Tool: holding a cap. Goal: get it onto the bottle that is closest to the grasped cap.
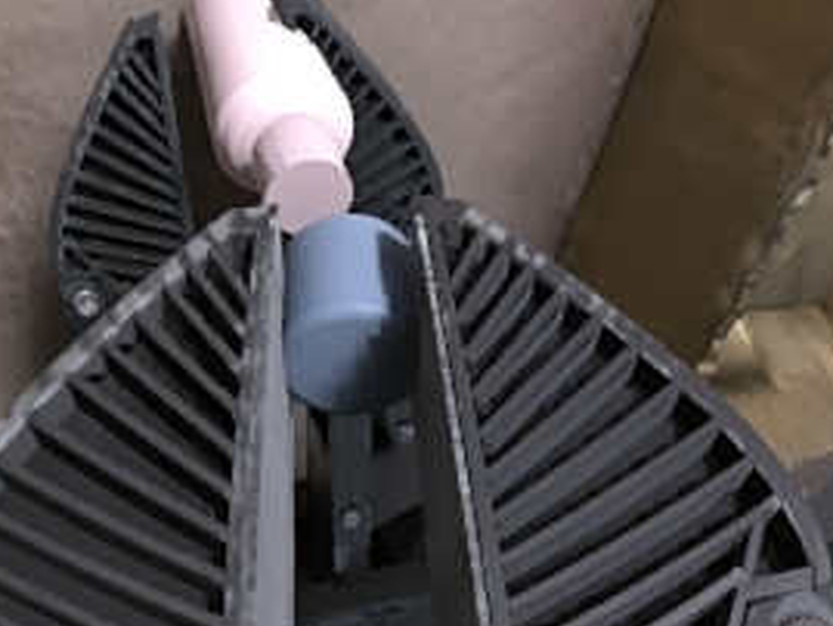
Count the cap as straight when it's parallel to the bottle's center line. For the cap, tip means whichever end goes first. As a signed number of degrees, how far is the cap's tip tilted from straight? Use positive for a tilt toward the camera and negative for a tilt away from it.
-5°
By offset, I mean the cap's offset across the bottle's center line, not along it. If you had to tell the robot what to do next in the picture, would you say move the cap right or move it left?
I'd say move it left.
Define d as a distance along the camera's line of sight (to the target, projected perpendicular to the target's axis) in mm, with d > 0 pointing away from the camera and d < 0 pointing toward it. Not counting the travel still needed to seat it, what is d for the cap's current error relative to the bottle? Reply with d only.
-1.6
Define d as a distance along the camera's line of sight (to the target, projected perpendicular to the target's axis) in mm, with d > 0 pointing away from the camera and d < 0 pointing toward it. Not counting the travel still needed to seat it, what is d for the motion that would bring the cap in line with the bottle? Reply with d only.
1.6
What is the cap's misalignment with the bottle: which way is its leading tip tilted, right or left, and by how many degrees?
Right, 12 degrees
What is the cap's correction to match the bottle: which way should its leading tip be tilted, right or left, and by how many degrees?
Left, 12 degrees
